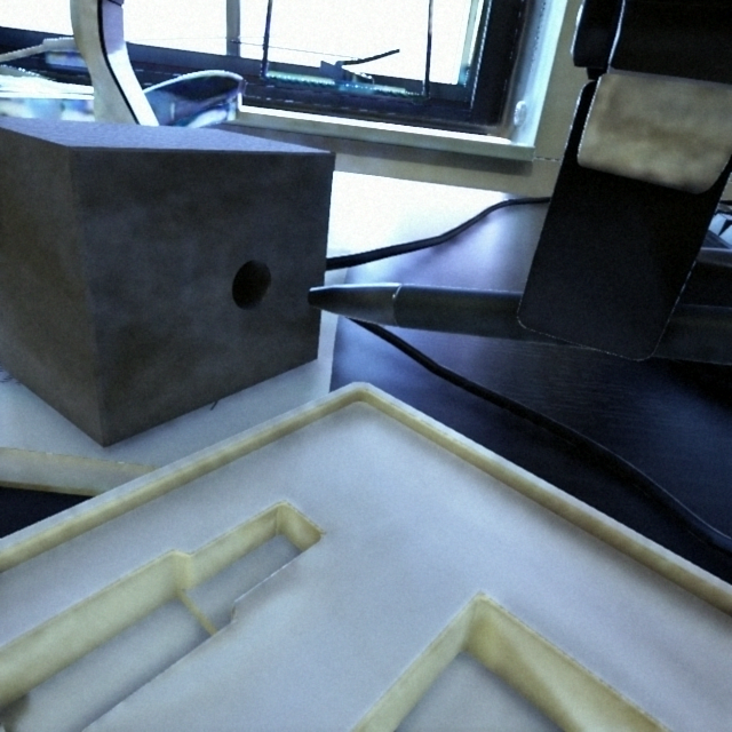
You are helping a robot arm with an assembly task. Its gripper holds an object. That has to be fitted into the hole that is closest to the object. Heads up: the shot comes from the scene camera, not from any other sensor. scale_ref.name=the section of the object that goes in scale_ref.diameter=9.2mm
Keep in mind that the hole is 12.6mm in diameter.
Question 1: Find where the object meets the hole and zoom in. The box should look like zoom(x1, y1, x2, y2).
zoom(210, 150, 540, 480)
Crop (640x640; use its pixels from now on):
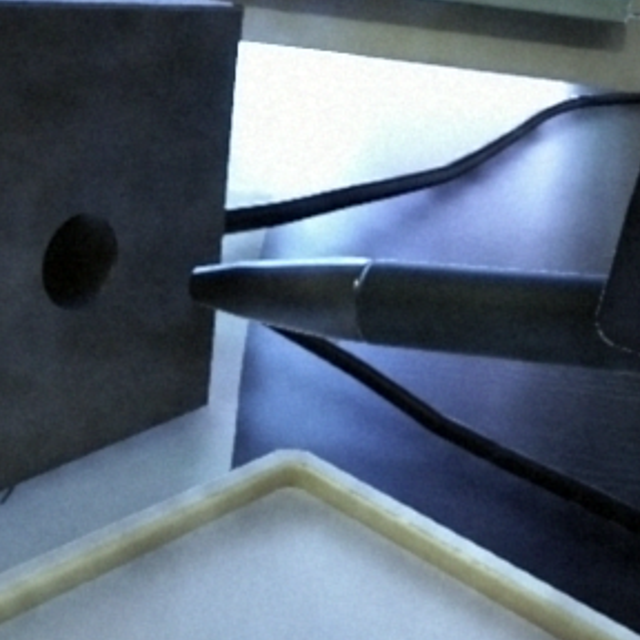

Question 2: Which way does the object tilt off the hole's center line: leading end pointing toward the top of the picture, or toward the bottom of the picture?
down

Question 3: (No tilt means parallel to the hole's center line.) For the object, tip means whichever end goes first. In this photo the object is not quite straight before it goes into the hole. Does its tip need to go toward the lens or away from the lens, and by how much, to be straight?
Away from the lens, 6°

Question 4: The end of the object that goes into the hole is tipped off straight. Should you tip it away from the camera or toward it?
away

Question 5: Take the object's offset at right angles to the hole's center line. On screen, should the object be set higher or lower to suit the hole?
lower

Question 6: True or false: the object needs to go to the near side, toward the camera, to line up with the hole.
False

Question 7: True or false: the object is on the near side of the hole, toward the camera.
True
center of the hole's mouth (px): [81, 262]
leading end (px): [197, 285]
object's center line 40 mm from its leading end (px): [543, 318]
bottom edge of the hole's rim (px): [63, 309]
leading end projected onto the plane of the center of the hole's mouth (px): [84, 242]
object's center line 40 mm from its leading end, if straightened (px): [507, 405]
